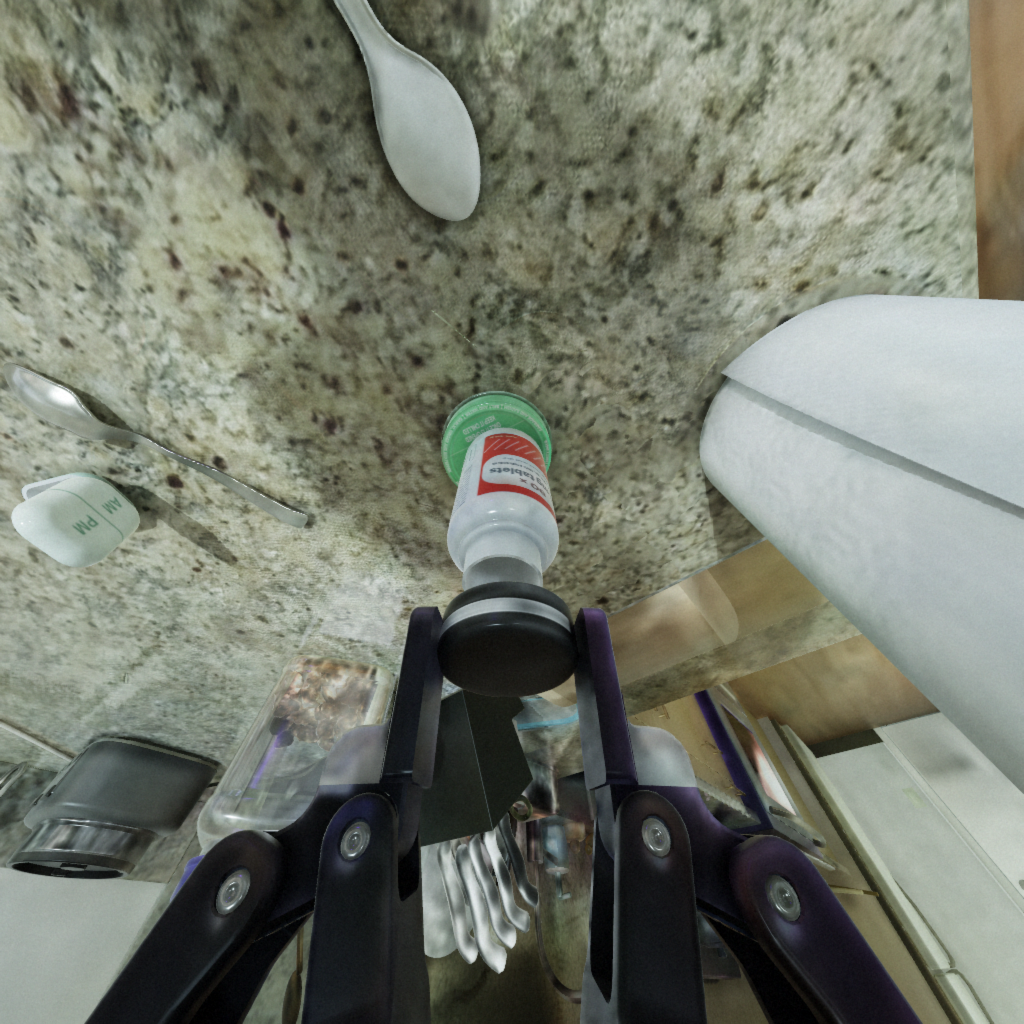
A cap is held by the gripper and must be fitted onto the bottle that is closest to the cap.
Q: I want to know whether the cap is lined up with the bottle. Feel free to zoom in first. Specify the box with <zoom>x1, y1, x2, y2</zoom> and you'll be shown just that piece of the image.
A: <zoom>440, 470, 720, 750</zoom>
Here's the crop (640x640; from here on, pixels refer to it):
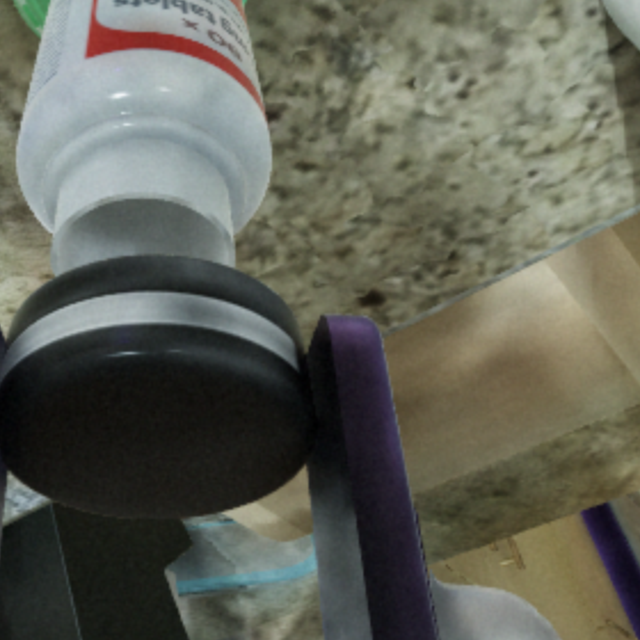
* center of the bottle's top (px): (143, 261)
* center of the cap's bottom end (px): (155, 348)
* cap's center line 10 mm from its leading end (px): (154, 417)
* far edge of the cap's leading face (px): (154, 425)
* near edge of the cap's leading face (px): (156, 251)
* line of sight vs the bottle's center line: 48°
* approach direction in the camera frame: [-0.02, -0.58, 0.82]
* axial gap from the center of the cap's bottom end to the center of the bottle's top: 25 mm
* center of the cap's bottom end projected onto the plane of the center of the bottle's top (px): (154, 219)
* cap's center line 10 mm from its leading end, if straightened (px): (155, 416)
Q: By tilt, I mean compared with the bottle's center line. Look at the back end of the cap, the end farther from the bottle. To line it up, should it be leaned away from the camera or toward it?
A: Toward it
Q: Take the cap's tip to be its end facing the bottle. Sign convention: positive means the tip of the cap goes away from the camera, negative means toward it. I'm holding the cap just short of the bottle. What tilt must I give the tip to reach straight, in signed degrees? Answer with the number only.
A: 2
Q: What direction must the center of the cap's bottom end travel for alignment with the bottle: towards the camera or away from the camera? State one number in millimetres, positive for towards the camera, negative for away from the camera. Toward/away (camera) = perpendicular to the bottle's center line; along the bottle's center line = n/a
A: -10
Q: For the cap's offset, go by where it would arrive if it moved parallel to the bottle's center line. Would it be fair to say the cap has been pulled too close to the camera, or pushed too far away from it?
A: pulled
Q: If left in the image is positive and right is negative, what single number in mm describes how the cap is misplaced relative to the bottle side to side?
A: -2 mm
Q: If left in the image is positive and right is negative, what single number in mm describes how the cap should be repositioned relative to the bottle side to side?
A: +2 mm
